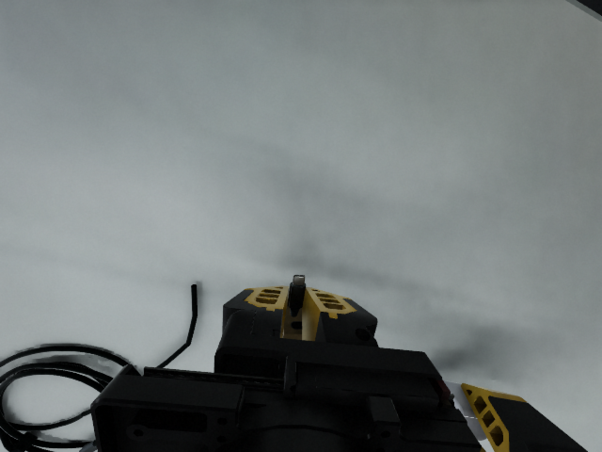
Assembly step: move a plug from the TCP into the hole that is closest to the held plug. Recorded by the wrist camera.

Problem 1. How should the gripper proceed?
Shift the plug 5.2 mm right and 4.1 mm farther from the camera. Then push it straight in.
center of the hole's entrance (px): [299, 325]
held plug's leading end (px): [293, 314]
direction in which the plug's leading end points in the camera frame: [-0.12, 0.93, 0.35]
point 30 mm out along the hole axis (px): [304, 292]
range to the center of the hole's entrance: 18.0 cm
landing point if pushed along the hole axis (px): [292, 328]
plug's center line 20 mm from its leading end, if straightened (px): [297, 292]
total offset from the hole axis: 6.6 mm
